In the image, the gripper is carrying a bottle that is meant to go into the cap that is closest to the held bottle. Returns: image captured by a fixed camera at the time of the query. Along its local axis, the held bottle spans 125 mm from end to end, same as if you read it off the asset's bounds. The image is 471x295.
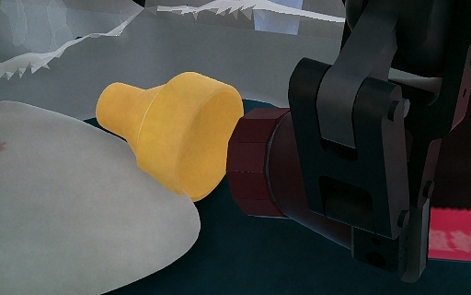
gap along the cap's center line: 20 mm

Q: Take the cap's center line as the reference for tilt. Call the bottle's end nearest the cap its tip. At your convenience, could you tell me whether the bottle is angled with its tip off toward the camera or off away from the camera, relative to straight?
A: Away
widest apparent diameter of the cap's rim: 112 px
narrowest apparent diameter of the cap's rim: 51 px
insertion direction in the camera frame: [-0.84, -0.33, 0.44]
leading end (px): [258, 162]
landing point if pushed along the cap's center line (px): [210, 143]
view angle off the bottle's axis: 54°
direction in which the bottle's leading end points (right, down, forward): [-0.80, -0.02, 0.60]
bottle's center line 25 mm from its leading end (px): [320, 164]

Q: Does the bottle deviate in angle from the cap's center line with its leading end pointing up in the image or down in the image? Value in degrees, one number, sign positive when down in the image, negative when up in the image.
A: 16

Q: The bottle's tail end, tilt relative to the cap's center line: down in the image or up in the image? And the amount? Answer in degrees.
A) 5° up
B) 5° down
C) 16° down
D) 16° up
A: D
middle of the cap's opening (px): [210, 144]
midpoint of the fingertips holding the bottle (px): [428, 190]
